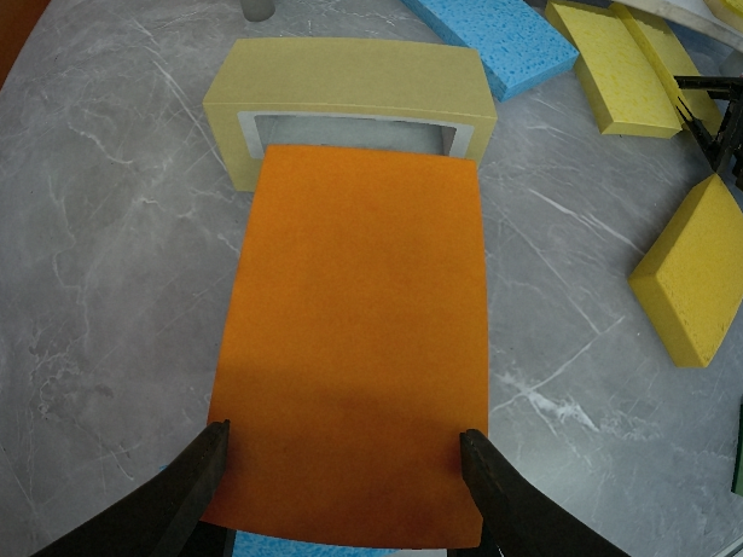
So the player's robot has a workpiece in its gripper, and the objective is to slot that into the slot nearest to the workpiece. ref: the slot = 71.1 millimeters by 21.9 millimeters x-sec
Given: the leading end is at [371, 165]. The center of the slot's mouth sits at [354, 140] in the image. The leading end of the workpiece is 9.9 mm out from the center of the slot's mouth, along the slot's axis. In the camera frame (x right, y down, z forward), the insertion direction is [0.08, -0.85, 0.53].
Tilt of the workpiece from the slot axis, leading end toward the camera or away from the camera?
toward

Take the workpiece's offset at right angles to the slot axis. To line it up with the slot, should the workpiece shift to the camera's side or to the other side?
the camera's side

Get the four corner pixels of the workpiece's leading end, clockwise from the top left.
[268, 140], [476, 156], [461, 191], [277, 176]

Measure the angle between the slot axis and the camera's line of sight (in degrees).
46 deg

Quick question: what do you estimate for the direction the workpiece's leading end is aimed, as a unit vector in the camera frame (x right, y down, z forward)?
[0.10, -0.86, 0.50]

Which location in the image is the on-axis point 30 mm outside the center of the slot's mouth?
[346, 208]

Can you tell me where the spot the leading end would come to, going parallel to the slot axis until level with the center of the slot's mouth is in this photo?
[372, 145]
